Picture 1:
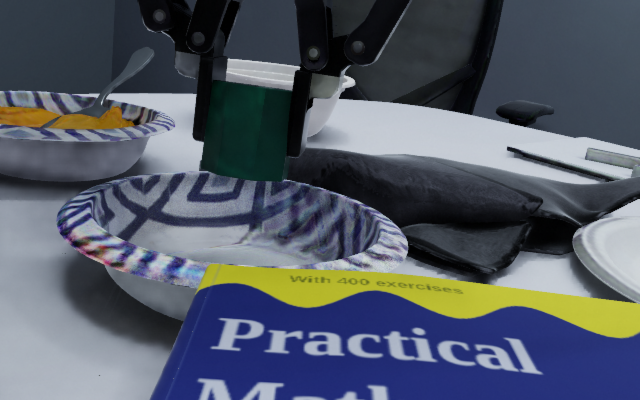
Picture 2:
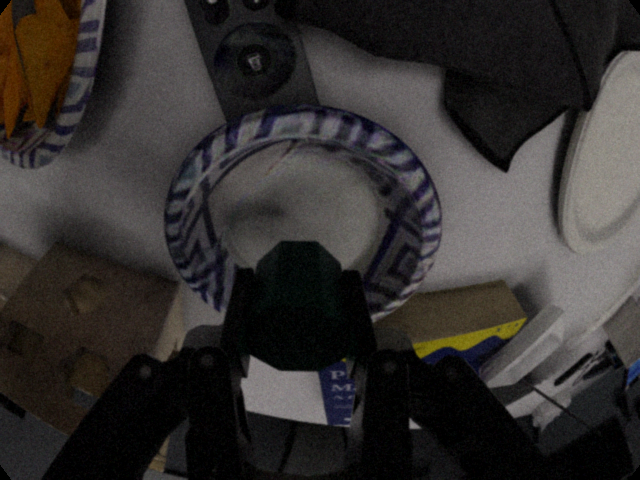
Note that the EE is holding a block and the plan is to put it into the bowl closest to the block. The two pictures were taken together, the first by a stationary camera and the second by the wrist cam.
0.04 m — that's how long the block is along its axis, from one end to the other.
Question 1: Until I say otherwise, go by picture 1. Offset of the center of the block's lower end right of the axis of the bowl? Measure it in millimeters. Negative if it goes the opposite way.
0.3
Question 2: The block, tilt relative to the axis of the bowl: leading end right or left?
left
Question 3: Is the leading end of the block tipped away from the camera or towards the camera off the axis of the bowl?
towards
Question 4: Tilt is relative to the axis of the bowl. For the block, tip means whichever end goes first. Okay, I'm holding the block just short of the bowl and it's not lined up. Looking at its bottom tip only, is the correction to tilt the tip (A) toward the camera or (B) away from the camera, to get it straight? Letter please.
B
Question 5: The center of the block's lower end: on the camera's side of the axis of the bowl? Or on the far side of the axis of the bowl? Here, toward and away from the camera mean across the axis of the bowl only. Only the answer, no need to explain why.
far side
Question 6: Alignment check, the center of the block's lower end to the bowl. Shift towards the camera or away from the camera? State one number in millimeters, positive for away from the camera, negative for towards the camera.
-6.0
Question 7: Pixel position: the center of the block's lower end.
(244, 173)
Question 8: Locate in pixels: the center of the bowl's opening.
(240, 211)
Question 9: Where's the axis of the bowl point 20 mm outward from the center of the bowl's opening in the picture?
(244, 169)
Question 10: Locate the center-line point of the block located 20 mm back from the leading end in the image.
(250, 129)
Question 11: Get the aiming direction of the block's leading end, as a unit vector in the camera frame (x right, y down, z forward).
[-0.15, 0.98, 0.16]
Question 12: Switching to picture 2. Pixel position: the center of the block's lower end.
(298, 275)
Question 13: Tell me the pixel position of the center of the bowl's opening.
(301, 261)
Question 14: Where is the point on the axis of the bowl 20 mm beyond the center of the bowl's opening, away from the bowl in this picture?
(300, 290)
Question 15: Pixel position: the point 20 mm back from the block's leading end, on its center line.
(298, 306)
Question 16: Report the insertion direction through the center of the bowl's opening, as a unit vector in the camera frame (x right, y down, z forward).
[-0.04, -0.60, 0.80]
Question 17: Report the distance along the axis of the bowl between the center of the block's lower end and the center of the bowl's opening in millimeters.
16.3 mm
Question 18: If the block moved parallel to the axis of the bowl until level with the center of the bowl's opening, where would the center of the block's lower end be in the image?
(299, 252)
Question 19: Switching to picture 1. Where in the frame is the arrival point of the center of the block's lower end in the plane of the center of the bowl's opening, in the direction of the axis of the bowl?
(241, 207)
